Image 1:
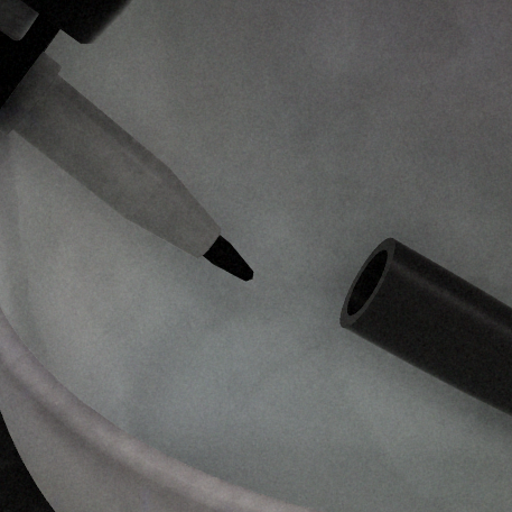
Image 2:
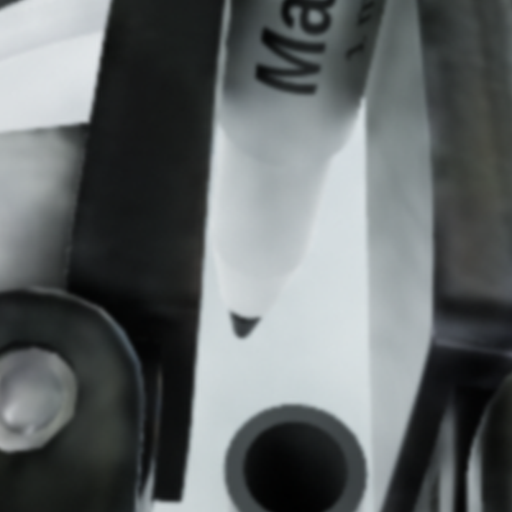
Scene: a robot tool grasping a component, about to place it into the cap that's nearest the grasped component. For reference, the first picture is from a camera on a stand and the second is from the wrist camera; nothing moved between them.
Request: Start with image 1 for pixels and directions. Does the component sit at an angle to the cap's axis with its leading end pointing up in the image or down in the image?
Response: down

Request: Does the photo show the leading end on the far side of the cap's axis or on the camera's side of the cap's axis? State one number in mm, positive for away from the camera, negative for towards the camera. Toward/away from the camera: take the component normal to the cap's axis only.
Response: -0.8

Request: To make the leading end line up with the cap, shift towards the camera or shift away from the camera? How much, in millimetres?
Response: 0.8 mm away

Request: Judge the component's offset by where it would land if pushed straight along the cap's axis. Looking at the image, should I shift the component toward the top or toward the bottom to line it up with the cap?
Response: Shift it toward the top of the image.

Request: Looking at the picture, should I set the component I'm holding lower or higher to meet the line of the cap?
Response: higher
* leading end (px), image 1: (252, 278)
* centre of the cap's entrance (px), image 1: (367, 282)
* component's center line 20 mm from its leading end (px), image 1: (128, 177)
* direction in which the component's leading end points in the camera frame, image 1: [0.77, 0.62, 0.17]
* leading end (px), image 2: (241, 332)
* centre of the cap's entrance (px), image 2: (295, 469)
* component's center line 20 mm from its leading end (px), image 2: (265, 211)
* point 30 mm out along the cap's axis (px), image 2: (295, 257)
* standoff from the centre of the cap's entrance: 13.3 mm
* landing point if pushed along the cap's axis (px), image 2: (244, 420)
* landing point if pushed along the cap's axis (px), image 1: (343, 329)
